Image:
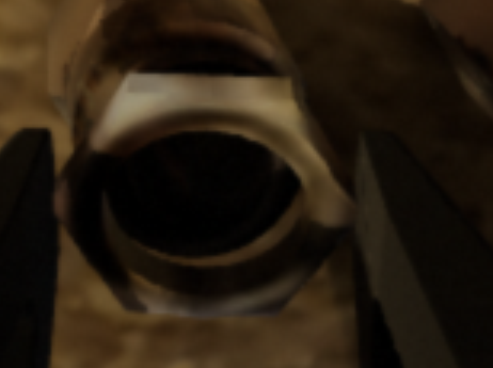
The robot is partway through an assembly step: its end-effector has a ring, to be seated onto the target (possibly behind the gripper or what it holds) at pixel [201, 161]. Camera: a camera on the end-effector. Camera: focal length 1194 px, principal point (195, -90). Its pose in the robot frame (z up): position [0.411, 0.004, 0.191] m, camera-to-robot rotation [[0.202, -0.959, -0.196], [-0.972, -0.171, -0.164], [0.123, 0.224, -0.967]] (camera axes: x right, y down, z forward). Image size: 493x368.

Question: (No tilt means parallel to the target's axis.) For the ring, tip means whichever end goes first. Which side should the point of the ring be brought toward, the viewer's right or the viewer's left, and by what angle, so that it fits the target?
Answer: The viewer's left, 11°
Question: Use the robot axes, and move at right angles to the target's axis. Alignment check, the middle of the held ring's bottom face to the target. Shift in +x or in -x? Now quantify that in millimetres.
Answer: +x, 0.3 mm
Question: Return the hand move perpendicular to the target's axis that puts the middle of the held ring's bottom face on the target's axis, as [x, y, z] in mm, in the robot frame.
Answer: [0.3, -0.2, 0.0]
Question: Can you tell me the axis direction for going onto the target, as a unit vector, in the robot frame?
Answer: [0.00, 0.00, -1.00]
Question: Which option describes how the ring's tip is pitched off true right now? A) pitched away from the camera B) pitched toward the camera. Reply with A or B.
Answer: B
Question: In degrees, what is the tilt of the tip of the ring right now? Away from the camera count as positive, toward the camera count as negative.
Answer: -10°
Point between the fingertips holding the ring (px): (205, 179)
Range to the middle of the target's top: 12.1 cm
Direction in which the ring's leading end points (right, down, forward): [0.02, -0.43, 0.90]
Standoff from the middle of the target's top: 5.3 mm
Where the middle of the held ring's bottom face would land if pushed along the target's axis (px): (198, 164)
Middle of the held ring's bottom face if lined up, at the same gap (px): (208, 185)
